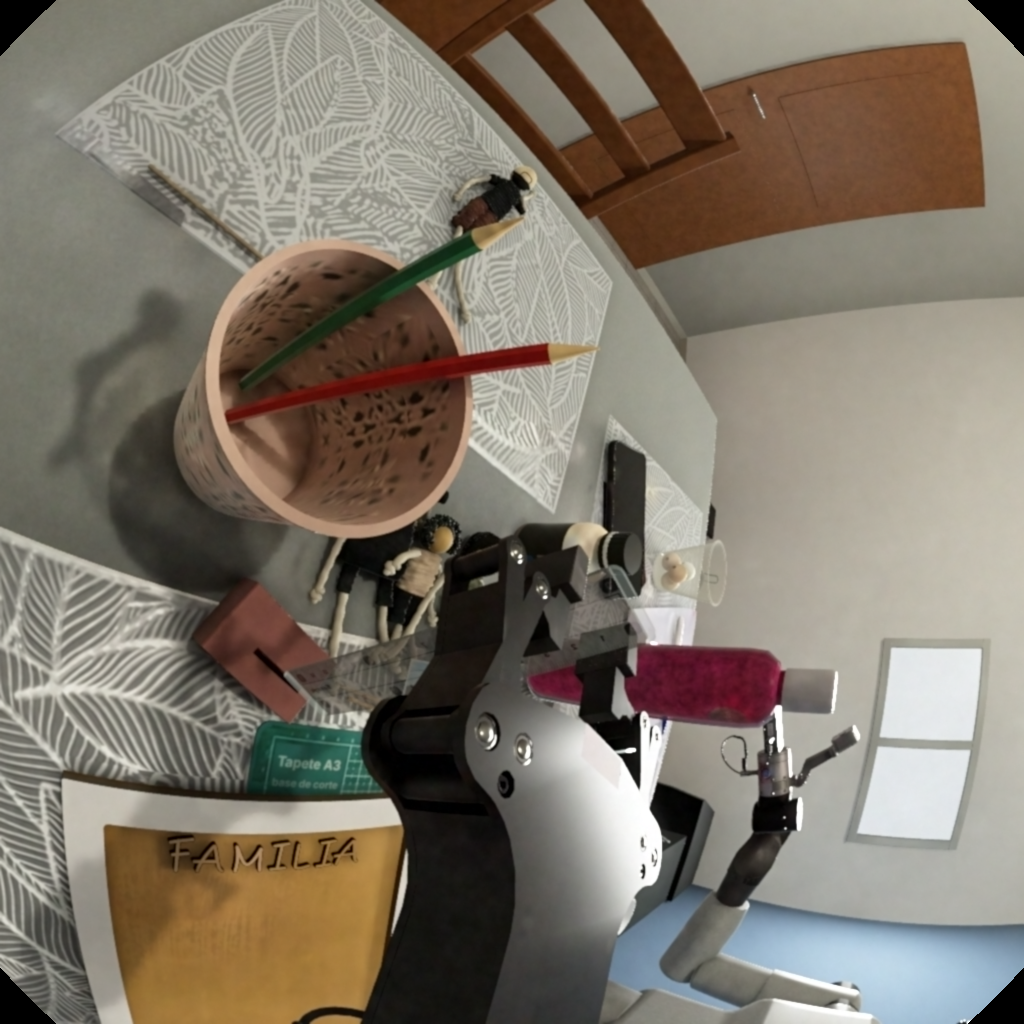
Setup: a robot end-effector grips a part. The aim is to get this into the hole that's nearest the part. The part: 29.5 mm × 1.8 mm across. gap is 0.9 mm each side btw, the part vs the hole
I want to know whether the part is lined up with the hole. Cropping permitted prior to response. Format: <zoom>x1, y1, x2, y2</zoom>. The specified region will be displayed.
<zoom>150, 550, 450, 850</zoom>
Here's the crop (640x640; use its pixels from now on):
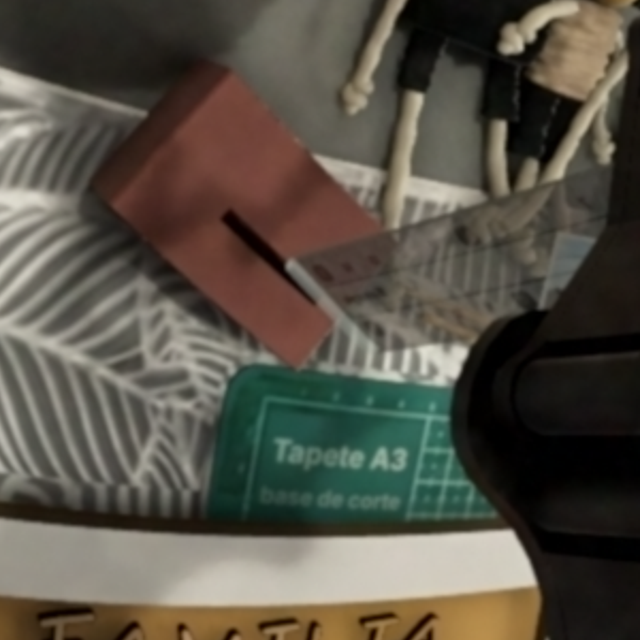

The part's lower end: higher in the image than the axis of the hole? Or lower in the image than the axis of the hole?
Lower

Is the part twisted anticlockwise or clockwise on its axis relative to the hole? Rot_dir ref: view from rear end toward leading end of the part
Clockwise

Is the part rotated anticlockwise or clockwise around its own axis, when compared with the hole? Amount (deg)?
Clockwise, 8°

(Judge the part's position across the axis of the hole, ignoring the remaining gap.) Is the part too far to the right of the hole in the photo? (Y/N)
Y

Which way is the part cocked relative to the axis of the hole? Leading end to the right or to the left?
Left

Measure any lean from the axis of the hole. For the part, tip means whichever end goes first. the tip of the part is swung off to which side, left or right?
left

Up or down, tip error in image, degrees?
Down 21°

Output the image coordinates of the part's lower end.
(326, 308)

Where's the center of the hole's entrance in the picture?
(272, 258)

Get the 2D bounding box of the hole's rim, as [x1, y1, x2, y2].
[219, 207, 323, 306]

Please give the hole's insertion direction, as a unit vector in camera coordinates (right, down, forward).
[-0.75, 0.02, 0.66]

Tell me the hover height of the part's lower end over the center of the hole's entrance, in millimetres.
3 mm

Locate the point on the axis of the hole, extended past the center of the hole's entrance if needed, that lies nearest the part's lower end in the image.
(277, 261)

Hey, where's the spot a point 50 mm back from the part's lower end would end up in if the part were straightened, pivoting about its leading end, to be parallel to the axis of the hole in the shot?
(434, 382)

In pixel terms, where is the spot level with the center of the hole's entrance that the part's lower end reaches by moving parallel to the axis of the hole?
(322, 305)

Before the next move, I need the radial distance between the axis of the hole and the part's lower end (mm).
17 mm
